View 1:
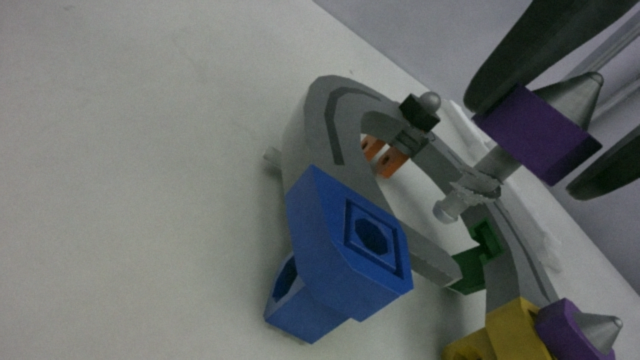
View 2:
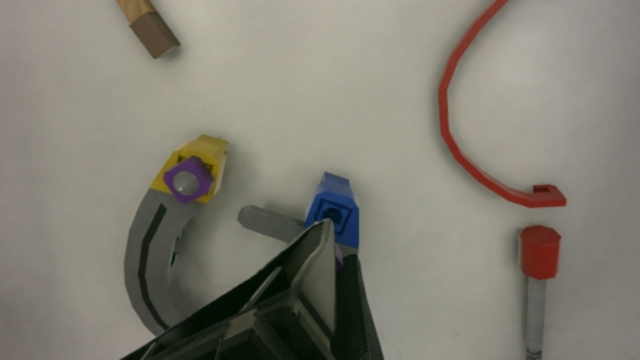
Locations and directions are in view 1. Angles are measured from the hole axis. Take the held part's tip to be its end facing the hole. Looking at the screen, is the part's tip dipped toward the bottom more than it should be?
Yes
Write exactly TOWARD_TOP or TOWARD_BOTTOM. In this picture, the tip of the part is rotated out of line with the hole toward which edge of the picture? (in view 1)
TOWARD_BOTTOM
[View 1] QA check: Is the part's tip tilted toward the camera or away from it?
The tip is tilted 2° toward the camera.
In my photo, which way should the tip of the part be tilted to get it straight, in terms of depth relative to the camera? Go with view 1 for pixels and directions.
Away from the camera
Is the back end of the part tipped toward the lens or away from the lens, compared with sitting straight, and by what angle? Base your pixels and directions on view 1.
Away from the lens, 2°
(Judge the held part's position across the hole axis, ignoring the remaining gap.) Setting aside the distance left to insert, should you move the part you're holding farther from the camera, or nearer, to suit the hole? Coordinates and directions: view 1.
Nearer
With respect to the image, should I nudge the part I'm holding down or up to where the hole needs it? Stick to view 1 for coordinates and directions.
up
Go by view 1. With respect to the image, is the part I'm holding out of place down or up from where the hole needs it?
down
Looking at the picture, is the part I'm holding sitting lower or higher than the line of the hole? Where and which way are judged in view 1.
lower
